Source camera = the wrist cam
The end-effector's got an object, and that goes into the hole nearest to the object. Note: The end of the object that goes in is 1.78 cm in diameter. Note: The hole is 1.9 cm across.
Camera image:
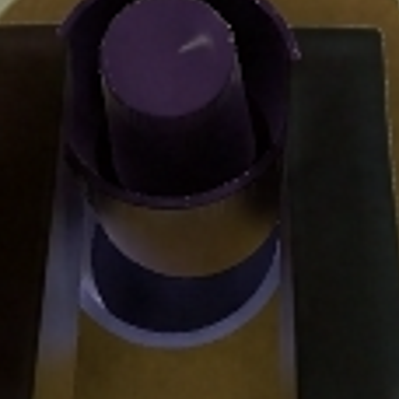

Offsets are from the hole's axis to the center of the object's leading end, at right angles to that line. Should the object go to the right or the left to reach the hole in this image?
The left
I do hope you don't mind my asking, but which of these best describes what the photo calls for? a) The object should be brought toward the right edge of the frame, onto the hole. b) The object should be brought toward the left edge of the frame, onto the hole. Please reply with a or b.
b
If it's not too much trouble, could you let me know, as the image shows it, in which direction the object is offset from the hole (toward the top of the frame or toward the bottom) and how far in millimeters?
Toward the top of the frame, 0.9 mm
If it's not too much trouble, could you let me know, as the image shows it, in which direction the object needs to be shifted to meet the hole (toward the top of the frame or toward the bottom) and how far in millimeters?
Toward the bottom of the frame, 0.9 mm
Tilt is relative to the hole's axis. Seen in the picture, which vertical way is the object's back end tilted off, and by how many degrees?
Up, 8°
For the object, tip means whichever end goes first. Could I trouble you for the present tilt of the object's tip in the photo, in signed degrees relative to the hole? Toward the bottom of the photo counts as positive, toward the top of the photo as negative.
+8°
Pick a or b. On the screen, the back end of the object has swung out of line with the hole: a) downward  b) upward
b
